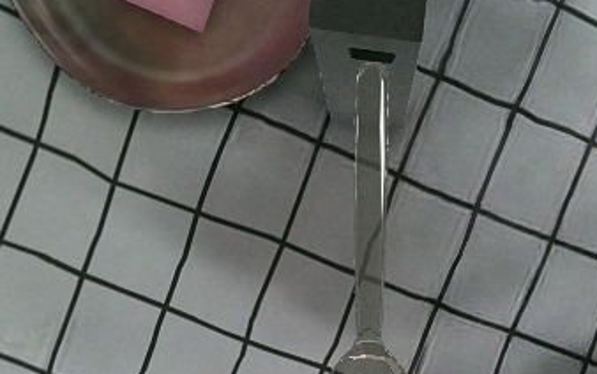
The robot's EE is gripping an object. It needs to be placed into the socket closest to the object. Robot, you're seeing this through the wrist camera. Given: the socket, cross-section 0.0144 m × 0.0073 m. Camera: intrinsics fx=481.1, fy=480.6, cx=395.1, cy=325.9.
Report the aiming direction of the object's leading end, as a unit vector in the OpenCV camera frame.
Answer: [0.02, -0.99, -0.11]

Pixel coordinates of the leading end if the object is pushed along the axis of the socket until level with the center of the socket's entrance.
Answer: (373, 51)

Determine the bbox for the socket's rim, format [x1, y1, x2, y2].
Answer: [348, 47, 394, 63]

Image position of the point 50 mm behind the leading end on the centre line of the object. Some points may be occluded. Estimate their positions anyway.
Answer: (369, 230)

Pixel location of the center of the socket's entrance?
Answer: (371, 55)

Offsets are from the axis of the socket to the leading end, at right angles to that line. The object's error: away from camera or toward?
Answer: Toward the camera.

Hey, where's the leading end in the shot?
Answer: (372, 63)

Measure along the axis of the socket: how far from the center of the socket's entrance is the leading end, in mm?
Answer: 3.4 mm

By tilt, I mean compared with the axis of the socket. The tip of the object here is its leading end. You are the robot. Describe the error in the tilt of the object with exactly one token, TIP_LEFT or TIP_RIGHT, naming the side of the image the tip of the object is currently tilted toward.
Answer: TIP_LEFT

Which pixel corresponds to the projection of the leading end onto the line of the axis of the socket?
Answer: (370, 67)

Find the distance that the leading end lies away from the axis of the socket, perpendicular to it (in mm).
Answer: 3.1 mm
